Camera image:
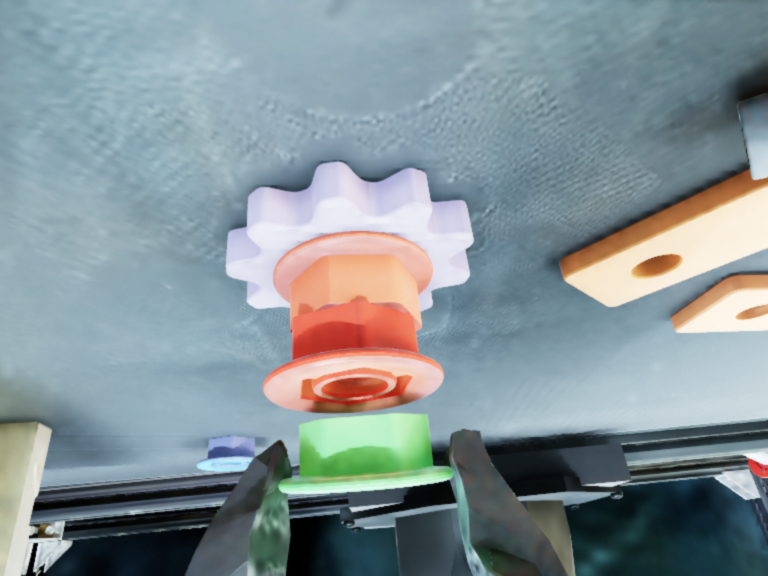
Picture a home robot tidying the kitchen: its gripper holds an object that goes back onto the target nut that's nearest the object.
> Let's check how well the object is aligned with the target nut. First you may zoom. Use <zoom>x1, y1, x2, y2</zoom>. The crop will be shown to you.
<zoom>200, 210, 560, 570</zoom>
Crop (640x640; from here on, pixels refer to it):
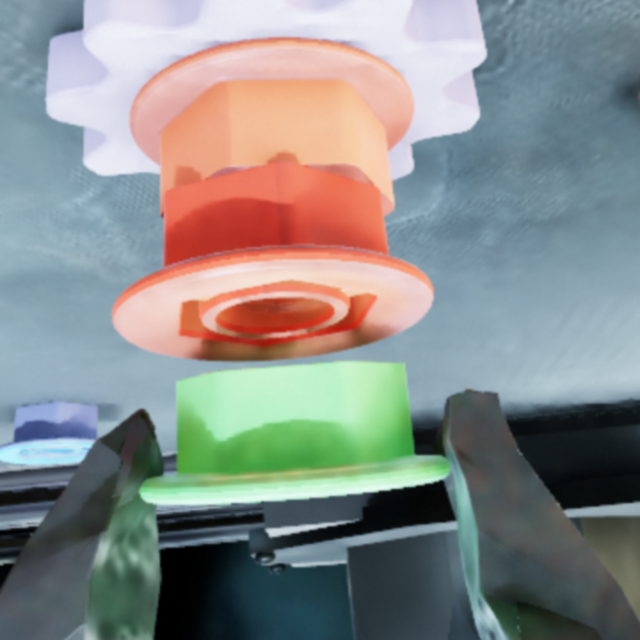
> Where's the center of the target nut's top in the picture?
(275, 321)
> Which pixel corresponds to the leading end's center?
(290, 371)
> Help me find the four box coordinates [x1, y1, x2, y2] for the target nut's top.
[113, 265, 435, 364]
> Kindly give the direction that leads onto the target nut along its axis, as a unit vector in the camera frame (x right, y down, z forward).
[-0.09, -0.88, 0.47]
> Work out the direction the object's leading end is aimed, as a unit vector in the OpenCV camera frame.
[-0.07, -0.95, 0.30]
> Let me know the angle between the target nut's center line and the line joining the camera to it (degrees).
73
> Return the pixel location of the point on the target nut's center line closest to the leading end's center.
(277, 351)
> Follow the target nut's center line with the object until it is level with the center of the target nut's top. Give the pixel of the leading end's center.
(288, 343)
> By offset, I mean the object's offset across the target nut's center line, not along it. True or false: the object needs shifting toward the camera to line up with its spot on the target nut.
True
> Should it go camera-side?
Yes.
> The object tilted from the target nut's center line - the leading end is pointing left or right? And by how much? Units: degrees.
1° right
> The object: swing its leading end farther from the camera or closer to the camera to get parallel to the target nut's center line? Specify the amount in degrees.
10° farther
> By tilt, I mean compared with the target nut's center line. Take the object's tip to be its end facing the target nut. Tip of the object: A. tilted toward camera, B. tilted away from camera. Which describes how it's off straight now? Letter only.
A
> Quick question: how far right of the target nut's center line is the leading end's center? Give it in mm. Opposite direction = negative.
1.2
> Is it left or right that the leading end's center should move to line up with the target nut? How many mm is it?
1.2 mm left
